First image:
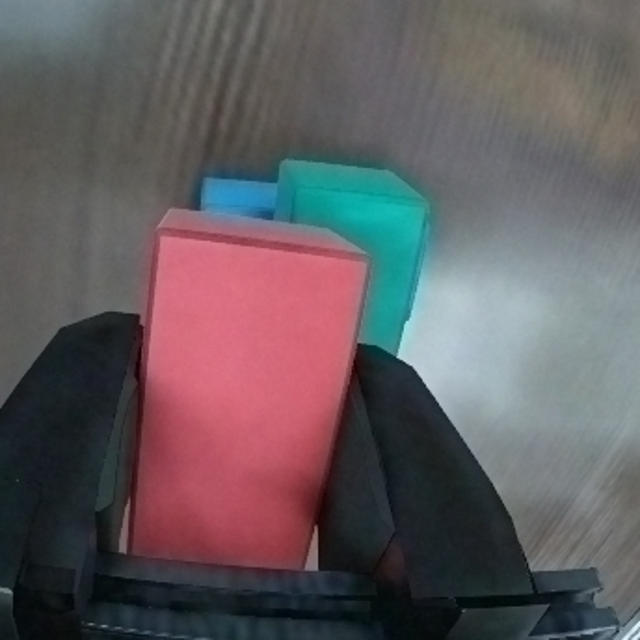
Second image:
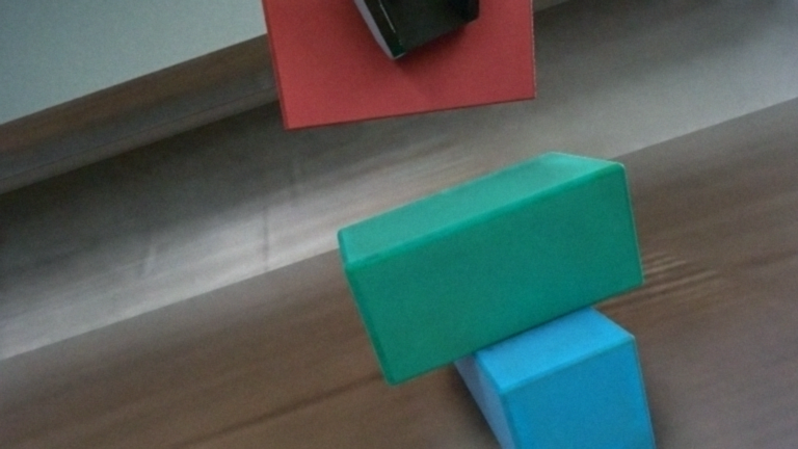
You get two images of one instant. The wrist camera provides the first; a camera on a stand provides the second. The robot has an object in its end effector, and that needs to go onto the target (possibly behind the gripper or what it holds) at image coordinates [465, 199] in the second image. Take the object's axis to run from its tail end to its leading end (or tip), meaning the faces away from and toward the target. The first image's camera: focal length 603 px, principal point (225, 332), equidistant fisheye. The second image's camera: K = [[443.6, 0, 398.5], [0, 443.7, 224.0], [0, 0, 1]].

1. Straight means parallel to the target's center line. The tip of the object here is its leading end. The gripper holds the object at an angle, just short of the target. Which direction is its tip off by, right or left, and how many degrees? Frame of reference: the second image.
Left, 11 degrees
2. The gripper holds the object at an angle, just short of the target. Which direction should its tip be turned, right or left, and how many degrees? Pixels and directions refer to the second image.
Right, 11 degrees
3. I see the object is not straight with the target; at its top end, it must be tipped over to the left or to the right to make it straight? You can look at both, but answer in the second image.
It must be tipped to the left.
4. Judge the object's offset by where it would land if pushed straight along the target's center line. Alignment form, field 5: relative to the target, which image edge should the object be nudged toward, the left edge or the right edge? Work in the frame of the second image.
Right edge
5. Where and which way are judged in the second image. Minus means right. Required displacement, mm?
-8 mm
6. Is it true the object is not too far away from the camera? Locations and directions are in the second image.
No
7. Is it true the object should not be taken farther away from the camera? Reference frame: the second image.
Yes
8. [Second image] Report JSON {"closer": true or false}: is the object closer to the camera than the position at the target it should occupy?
{"closer": false}
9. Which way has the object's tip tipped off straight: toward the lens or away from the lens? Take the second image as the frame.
Toward the lens, by 3°.
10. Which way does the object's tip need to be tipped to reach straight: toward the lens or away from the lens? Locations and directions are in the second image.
Away from the lens, by 3°.
